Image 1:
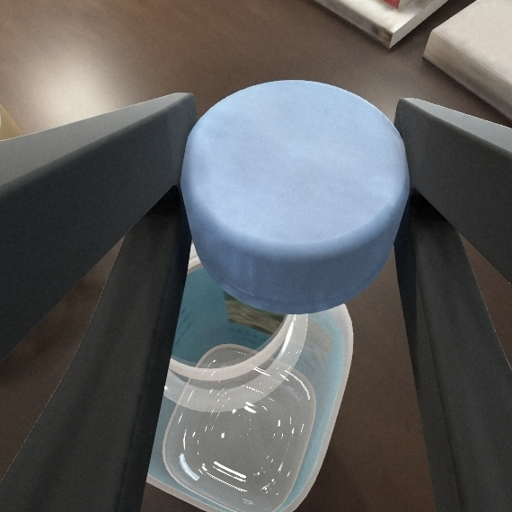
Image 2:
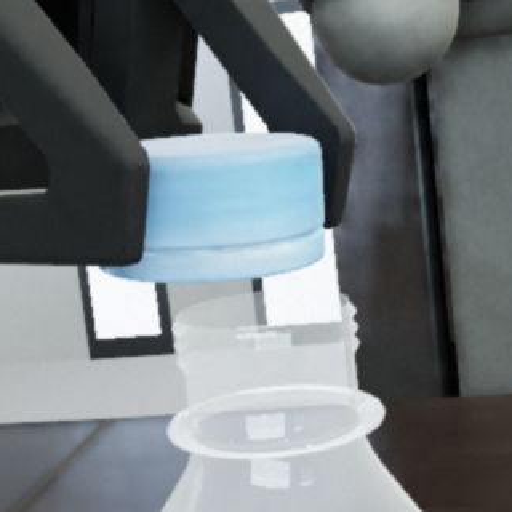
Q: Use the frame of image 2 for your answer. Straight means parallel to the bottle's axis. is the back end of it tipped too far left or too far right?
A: right

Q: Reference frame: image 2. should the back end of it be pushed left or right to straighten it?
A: left

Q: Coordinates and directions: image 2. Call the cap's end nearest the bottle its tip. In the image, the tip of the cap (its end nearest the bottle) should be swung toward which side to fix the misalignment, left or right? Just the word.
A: right

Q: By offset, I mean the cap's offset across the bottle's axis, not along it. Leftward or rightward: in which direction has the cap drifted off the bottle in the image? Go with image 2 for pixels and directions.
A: Leftward

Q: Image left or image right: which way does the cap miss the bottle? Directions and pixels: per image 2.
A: Image left

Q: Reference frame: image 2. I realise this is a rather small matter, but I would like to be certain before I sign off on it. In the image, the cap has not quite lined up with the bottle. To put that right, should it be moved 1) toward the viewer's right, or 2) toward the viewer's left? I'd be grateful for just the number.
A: 1

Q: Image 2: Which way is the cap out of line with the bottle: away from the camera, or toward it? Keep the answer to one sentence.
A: It is out of line toward the camera.

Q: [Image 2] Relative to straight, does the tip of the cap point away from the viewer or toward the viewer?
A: away

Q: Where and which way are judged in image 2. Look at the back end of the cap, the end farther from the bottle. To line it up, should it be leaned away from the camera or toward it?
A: Away
